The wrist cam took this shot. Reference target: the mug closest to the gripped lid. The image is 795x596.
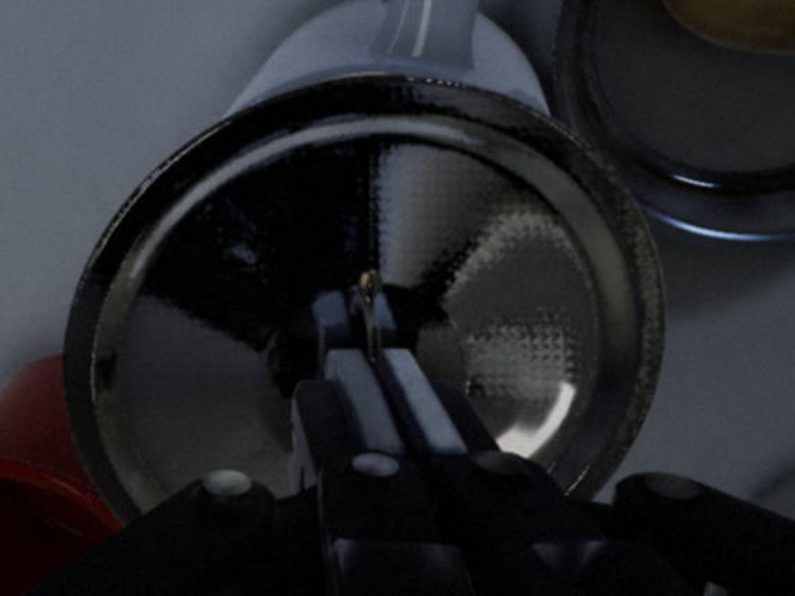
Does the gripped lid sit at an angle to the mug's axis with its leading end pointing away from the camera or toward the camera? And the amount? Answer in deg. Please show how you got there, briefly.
Leading end at (357,371)
10 mm back along its center line: (368,400)
If it were straight, that would be at (352,399)
The difference has a component of 1.0 px toward the camera
At about 5.44 px/mm, that's 1.0 / 5.44 = 0.2 mm
Its back end leans asin(0.2 / 10) = 1° that way, so its leading end points away from the camera
So: Away, 1 deg
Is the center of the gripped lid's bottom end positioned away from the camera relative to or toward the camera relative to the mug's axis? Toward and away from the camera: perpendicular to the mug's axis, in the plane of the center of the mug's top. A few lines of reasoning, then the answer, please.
Leading end at (357,371), mug at (361,286)
Gap along the axis ≈ 28.5 mm
Pushed straight on, it lands at (369,305)
Its miss has a component of 17.9 px away from the camera
Scale that way ≈ 4.83 px/mm
Offset = 17.9 / 4.83 = 3.7 mm
So: Away
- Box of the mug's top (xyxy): [157, 67, 590, 466]
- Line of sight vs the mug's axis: 22 deg
